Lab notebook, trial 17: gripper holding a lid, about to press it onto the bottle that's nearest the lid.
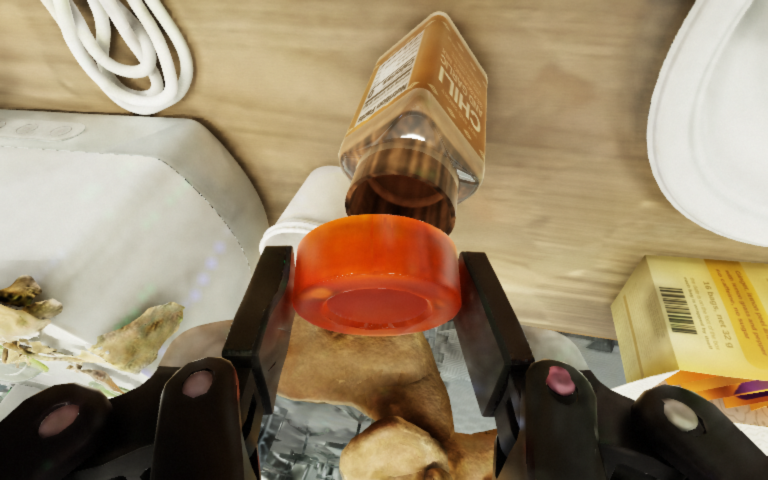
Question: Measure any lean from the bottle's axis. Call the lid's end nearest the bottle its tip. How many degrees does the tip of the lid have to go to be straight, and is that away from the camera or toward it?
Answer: 7°, away from the camera
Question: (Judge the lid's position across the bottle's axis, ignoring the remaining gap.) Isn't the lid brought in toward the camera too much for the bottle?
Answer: Yes
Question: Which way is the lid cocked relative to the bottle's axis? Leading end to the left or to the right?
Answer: Left
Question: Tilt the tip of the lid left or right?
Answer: Right
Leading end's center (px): [377, 259]
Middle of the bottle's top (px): [399, 214]
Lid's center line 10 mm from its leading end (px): [377, 292]
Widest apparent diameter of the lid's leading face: 160 px
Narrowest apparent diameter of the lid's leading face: 79 px
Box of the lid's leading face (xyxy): [297, 213, 457, 292]
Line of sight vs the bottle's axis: 47 degrees
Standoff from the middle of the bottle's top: 24 mm
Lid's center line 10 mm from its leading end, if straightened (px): [370, 289]
